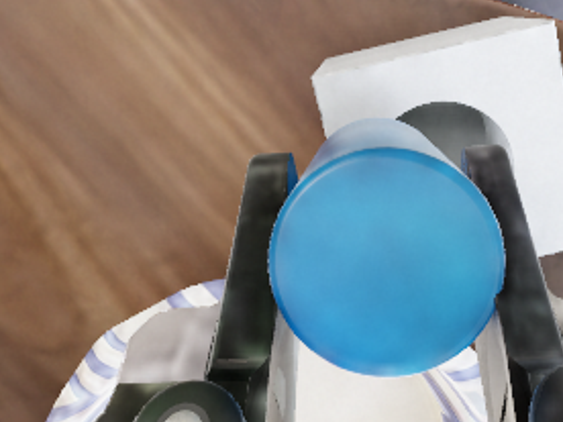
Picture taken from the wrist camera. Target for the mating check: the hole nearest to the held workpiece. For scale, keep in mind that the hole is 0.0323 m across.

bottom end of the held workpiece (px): (376, 182)
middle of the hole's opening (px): (442, 171)
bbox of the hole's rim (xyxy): [370, 101, 513, 238]
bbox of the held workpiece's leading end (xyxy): [310, 117, 443, 247]
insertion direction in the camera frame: [0.02, -0.20, 0.98]
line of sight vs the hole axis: 17°
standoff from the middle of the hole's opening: 5.0 mm
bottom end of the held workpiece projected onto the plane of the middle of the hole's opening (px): (376, 176)
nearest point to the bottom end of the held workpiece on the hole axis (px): (444, 177)
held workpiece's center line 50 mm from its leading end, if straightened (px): (381, 283)
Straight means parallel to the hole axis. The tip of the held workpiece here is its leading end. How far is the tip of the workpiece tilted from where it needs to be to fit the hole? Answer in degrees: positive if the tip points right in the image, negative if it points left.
-2°
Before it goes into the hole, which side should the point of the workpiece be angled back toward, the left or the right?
It should be angled back toward the right.
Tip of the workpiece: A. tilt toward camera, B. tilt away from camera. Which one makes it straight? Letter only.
A
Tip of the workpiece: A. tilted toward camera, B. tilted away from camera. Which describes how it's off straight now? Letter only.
B
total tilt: 6°
